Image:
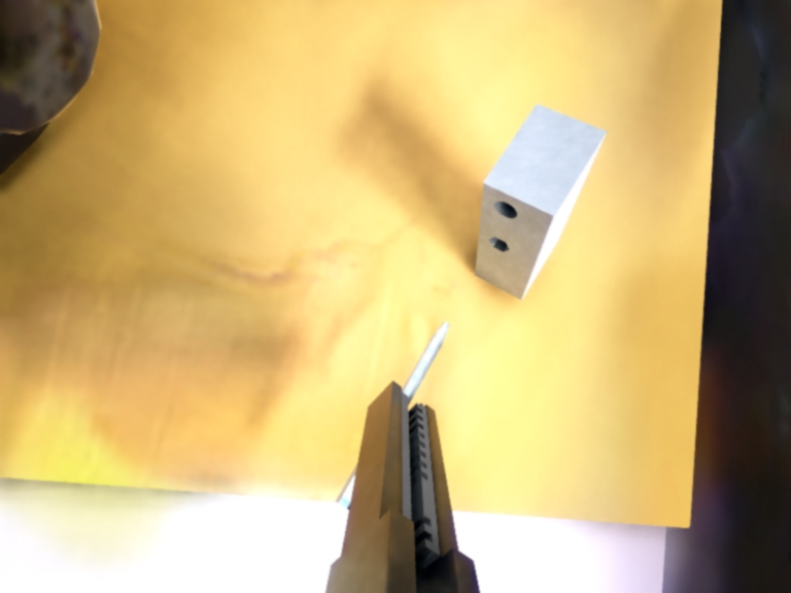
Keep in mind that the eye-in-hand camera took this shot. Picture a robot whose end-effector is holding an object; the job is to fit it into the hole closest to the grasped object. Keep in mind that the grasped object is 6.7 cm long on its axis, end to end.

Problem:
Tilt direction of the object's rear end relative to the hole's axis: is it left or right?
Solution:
right
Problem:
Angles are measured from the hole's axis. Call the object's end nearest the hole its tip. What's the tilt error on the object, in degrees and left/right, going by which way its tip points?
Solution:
3° left
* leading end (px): (446, 323)
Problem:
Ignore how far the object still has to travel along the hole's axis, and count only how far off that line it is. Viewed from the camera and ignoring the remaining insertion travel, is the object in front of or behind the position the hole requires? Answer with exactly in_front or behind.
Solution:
behind
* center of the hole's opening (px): (499, 244)
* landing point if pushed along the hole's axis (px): (493, 251)
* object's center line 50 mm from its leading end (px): (373, 453)
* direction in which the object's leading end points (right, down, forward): [0.49, -0.77, 0.41]
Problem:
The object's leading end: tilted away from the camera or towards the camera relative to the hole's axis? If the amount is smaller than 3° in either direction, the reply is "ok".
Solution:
away
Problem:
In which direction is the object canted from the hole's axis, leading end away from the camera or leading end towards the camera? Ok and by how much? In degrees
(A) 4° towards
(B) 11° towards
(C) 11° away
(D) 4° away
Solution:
C
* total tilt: 11°
